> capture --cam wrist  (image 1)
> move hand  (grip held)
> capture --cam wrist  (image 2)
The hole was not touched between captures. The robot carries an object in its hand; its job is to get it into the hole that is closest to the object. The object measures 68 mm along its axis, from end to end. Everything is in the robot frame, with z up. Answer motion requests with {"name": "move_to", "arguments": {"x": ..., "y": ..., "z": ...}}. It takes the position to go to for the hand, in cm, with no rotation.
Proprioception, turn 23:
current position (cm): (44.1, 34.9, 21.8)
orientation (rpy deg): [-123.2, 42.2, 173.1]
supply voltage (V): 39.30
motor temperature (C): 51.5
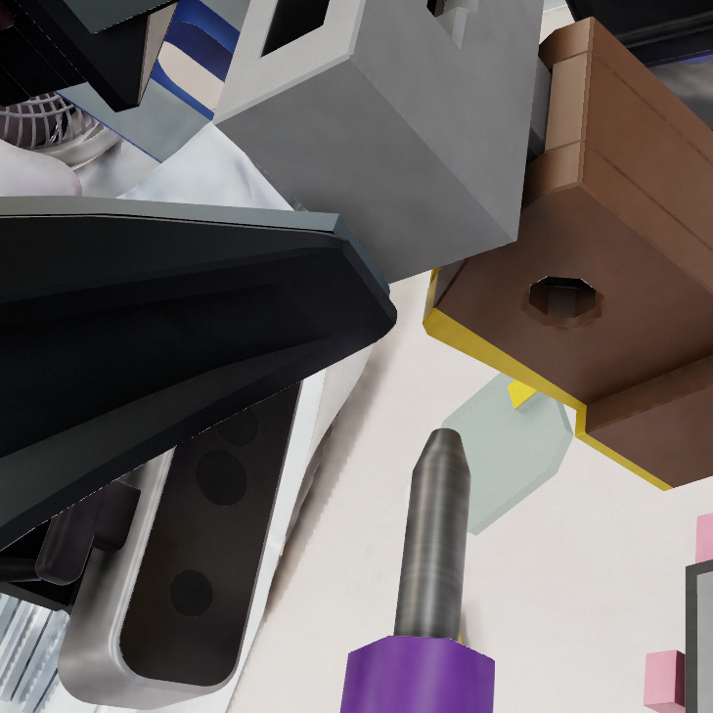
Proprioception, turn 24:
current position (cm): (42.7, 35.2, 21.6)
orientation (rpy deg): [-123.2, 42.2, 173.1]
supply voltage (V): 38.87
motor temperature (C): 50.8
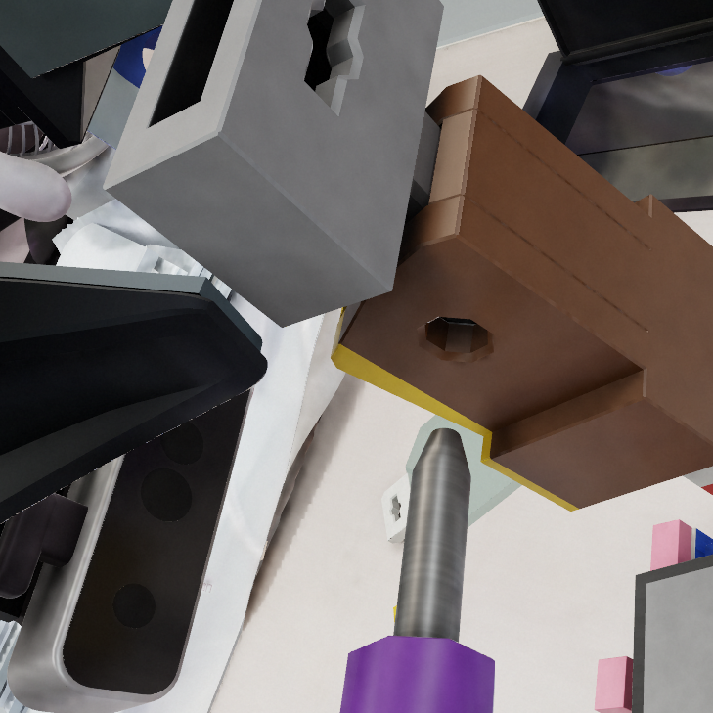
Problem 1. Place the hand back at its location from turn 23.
{"name": "move_to", "arguments": {"x": 44.1, "y": 34.9, "z": 21.8}}
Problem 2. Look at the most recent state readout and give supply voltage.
38.87 V
